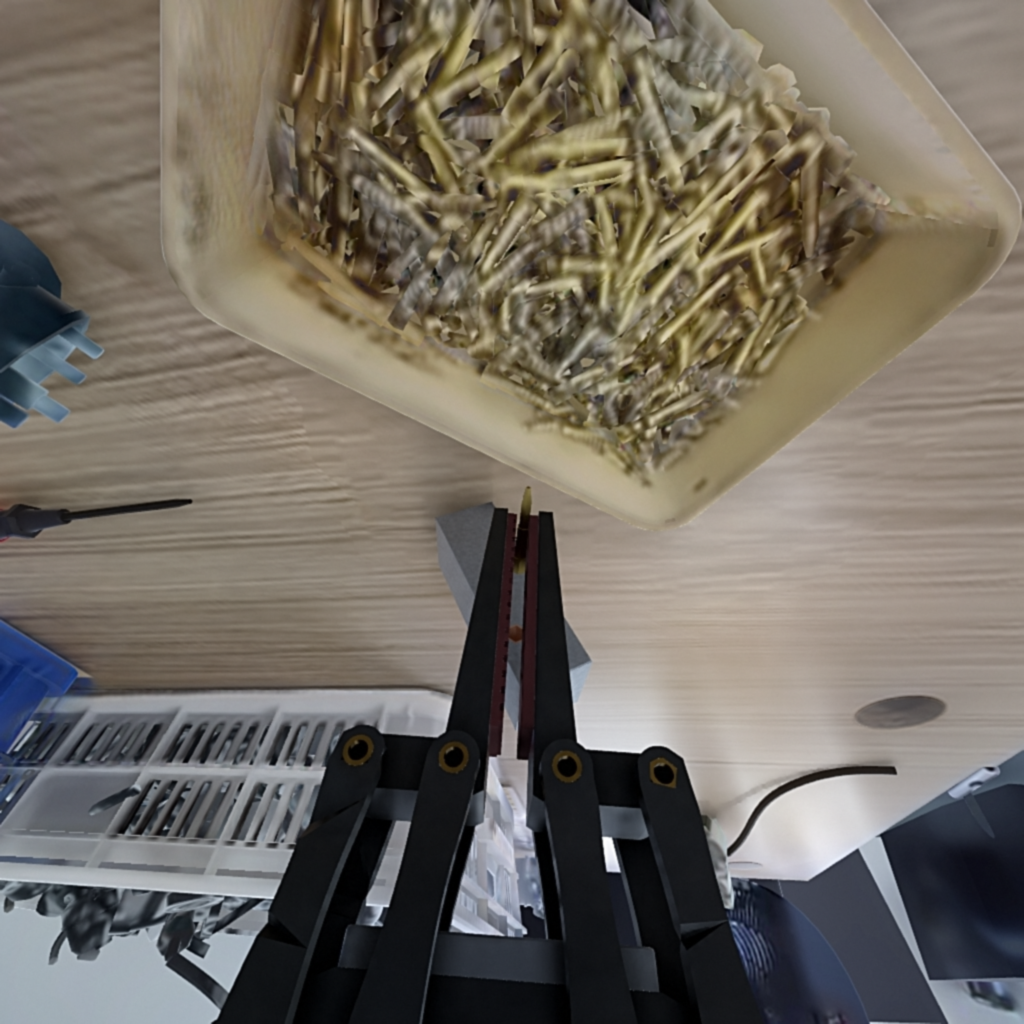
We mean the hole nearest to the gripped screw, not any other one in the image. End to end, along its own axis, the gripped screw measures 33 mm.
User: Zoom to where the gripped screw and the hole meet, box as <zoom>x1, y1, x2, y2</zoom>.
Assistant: <zoom>400, 450, 600, 650</zoom>
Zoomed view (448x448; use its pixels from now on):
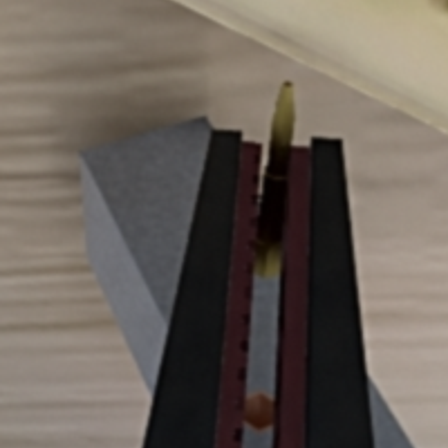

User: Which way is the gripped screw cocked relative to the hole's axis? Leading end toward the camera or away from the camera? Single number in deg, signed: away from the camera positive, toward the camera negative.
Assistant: -16

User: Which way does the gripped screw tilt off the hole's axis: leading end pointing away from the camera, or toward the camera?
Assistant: Toward

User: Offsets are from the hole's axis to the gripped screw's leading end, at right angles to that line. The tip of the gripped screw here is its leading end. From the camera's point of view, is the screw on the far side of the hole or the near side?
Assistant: The far side

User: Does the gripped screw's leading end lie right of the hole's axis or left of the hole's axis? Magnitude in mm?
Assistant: Left, 2.1 mm

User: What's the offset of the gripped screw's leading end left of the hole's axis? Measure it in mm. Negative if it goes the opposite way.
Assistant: 2.1

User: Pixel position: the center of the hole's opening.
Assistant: [260, 411]

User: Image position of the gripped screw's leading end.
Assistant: [265, 267]

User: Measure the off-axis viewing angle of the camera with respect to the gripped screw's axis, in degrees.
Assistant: 54°

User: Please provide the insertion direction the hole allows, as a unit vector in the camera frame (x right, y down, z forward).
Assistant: [-0.06, 0.70, 0.71]

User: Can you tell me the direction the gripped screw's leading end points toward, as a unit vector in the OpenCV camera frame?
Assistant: [-0.09, 0.87, 0.49]

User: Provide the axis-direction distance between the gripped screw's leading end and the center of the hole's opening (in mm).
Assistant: 31.7 mm

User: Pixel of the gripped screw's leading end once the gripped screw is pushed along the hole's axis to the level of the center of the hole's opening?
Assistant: [252, 374]

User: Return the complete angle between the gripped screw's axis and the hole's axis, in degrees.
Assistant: 16°
